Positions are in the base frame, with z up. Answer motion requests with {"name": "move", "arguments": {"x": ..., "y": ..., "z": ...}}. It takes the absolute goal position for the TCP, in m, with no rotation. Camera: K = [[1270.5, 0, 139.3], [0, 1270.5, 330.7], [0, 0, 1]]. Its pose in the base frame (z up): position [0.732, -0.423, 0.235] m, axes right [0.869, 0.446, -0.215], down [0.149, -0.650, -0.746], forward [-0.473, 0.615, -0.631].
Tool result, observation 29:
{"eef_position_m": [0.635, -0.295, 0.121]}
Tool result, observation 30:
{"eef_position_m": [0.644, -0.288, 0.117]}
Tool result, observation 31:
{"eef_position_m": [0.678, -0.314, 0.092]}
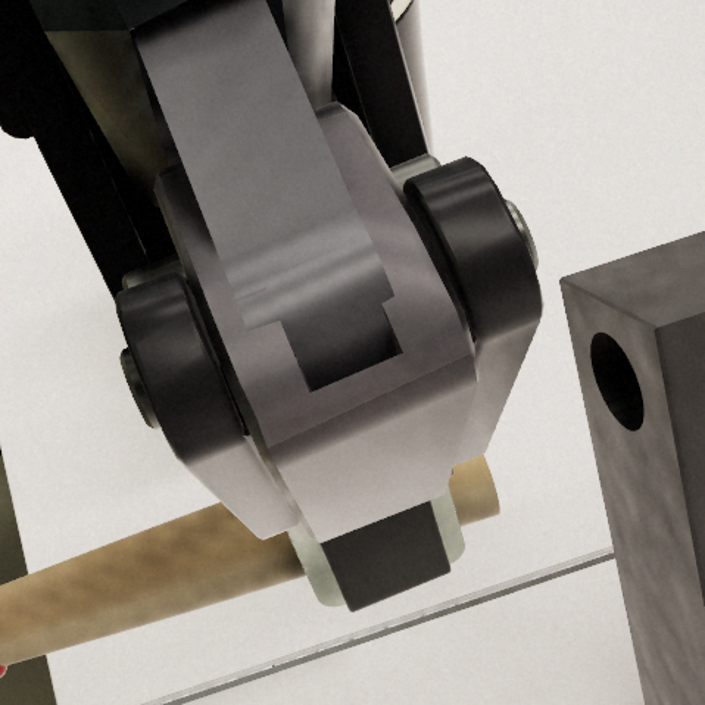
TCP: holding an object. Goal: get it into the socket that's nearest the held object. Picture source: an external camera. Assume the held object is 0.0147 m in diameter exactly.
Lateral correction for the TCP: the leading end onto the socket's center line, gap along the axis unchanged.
{"name": "move", "arguments": {"x": 0.671, "y": -0.306, "z": 0.088}}
